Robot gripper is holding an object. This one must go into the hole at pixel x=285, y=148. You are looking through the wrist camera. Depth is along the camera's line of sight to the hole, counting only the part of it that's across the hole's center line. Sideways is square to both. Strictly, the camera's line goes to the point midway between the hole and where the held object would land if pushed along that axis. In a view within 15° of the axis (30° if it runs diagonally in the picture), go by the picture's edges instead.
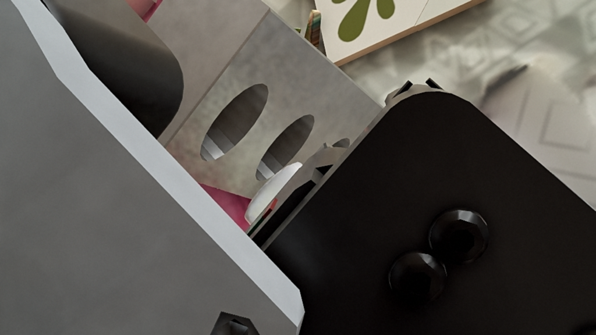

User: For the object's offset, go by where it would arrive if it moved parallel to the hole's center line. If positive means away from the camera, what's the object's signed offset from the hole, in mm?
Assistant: +5.5 mm
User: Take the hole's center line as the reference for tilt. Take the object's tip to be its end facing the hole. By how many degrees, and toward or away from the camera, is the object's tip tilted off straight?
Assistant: 10 degrees, toward the camera.
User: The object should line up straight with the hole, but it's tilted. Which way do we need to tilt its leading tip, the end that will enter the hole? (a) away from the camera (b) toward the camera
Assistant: a
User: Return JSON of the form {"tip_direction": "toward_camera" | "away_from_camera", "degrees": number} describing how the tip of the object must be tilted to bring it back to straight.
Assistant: {"tip_direction": "away_from_camera", "degrees": 10}
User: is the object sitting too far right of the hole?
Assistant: no
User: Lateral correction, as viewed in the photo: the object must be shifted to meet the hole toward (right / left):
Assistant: Right
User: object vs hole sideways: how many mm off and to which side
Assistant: 12.0 mm, left
